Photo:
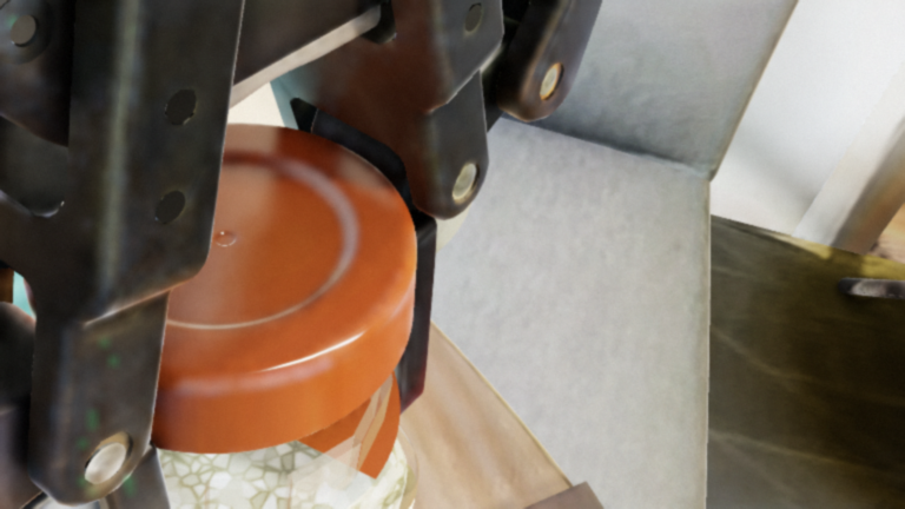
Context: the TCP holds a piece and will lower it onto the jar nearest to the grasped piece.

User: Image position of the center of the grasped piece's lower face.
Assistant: [231, 306]

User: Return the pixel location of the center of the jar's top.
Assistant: [241, 354]

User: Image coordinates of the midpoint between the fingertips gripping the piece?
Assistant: [251, 479]

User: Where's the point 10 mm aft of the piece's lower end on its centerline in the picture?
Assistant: [225, 246]

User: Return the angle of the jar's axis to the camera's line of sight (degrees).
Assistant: 36°

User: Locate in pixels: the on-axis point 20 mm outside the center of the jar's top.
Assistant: [246, 250]

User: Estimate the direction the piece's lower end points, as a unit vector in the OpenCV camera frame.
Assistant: [-0.07, 0.73, 0.68]

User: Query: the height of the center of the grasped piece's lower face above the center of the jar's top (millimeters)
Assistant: 8.3 mm

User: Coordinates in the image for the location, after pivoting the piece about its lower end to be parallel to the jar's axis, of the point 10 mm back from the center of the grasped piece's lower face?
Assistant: [233, 252]

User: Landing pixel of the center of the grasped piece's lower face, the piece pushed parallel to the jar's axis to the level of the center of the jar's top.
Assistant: [230, 347]

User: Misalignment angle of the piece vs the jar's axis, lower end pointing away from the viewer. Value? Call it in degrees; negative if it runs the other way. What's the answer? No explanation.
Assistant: -6

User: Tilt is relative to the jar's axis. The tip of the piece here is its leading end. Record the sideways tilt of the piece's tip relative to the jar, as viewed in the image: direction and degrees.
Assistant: Right, 6°

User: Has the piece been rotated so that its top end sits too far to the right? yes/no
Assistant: no

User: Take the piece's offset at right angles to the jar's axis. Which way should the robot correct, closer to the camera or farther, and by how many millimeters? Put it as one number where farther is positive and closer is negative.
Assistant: -1.1 mm

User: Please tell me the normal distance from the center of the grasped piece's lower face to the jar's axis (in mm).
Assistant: 1.8 mm
